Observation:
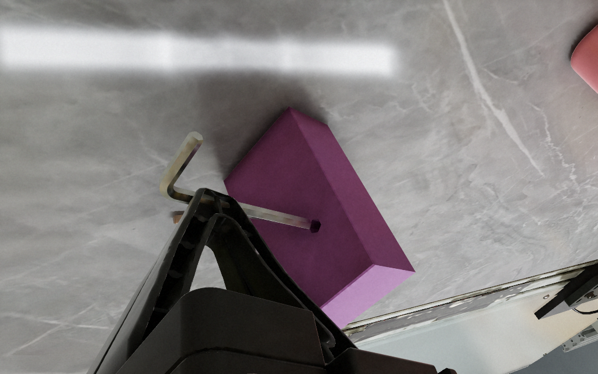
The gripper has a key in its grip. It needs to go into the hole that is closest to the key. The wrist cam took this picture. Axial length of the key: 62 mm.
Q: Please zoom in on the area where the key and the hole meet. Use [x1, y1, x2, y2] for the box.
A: [250, 180, 350, 280]
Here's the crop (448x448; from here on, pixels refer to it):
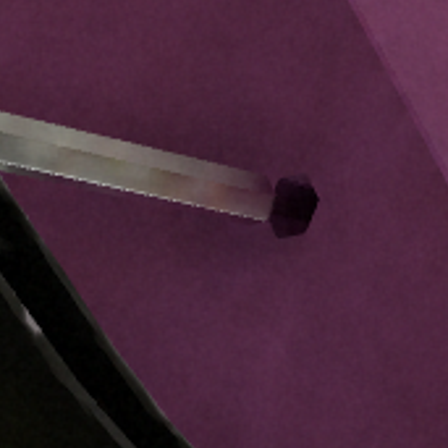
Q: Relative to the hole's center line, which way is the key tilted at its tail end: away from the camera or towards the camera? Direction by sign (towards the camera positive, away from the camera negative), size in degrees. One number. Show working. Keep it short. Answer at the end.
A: Leading end at (261, 201)
20 mm back along its center line: (75, 156)
If it were straight, that would be at (89, 159)
The difference has a component of 15.4 px away from the camera
At about 8.51 px/mm, that's 15.4 / 8.51 = 1.8 mm
Its tail end leans asin(1.8 / 20) = 5° that way, so its leading end points towards the camera
So: -5
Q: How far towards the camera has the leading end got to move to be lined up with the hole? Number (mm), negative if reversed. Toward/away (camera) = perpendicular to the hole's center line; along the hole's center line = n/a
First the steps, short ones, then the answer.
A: Leading end at (261, 201), hole at (291, 205)
Gap along the axis ≈ 3.5 mm
Pushed straight in, it lands at (289, 208)
Its miss has a component of 1.9 px away from the camera
Scale that way ≈ 8.61 px/mm
Offset = 1.9 / 8.61 = 0.2 mm
So: 0.2
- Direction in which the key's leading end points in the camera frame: [0.74, 0.23, 0.63]
